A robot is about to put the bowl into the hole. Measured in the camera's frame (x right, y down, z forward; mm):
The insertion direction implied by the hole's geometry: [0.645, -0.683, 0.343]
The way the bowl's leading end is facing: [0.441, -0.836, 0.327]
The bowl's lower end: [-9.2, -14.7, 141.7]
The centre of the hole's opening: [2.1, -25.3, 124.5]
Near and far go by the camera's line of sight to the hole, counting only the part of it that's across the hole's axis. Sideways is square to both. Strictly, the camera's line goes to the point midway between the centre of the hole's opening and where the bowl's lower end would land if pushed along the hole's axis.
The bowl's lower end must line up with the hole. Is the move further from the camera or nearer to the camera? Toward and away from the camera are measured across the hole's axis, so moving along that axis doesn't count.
nearer
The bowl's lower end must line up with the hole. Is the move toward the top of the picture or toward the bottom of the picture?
up
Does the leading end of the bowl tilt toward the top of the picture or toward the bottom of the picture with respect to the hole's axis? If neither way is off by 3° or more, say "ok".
up
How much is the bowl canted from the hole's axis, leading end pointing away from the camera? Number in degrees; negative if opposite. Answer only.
1.7
